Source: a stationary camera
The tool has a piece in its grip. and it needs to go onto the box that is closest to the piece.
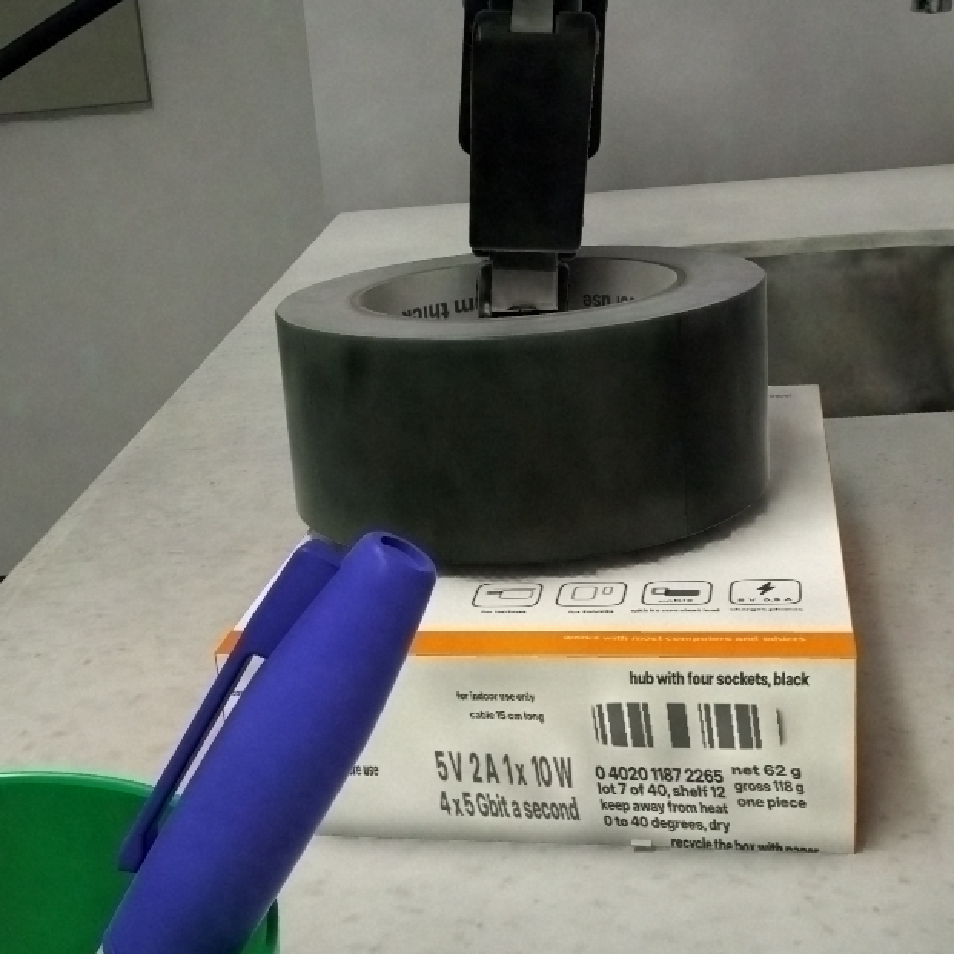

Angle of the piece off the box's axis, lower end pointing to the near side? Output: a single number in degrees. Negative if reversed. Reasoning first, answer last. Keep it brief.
Lower end at (528, 483)
30 mm back along its center line: (521, 366)
If it were straight, that would be at (521, 366)
The difference has a component of 0.6 px to the far side
At about 0.99 px/mm, that's 0.6 / 0.99 = 0.6 mm
Its rear end leans asin(0.6 / 30) = 1° that way, so its lower end points to the near side
Final answer: 1
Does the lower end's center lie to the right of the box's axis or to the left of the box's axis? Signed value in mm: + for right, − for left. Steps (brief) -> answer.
Lower end at (528, 483), box at (573, 492)
Gap along the axis ≈ 3.1 mm
Pushed straight on, it lands at (529, 494)
Its miss has a component of 44.0 px left
Scale that way ≈ 4.01 px/mm
Offset = 44.0 / 4.01 = 11.0 mm
Final answer: -11.0
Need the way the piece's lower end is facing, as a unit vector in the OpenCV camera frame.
[0.09, 0.95, 0.31]
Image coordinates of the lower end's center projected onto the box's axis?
(573, 481)
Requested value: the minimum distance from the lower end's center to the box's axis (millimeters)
11.0
